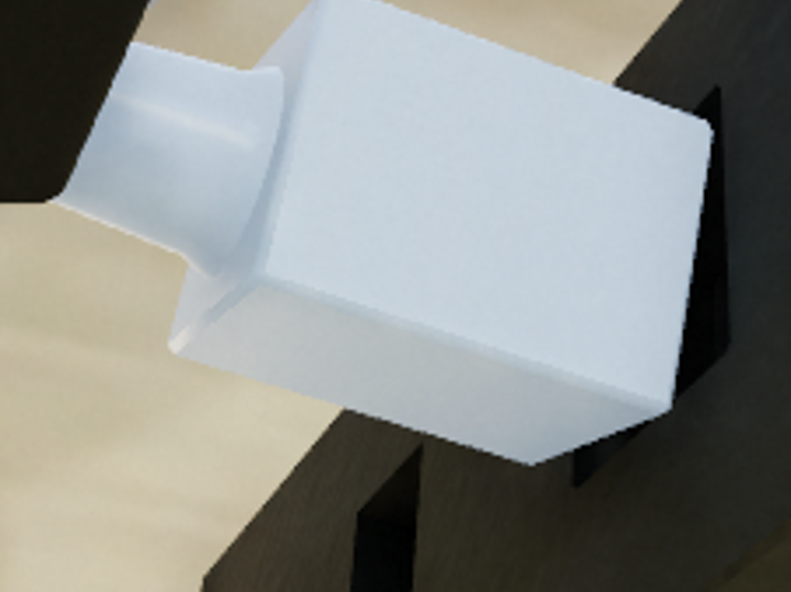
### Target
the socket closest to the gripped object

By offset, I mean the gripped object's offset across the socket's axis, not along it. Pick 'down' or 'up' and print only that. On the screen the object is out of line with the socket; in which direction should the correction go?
up

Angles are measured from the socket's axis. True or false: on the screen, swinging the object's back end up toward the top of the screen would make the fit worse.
True

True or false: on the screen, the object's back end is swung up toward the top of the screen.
True

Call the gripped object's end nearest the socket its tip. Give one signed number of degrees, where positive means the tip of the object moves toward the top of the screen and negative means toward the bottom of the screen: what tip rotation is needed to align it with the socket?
2

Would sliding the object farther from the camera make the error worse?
Yes

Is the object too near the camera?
No

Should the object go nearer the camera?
Yes

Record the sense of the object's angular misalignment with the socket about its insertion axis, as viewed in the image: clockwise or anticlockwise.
clockwise

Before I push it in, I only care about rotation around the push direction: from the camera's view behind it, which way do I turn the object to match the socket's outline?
Counterclockwise
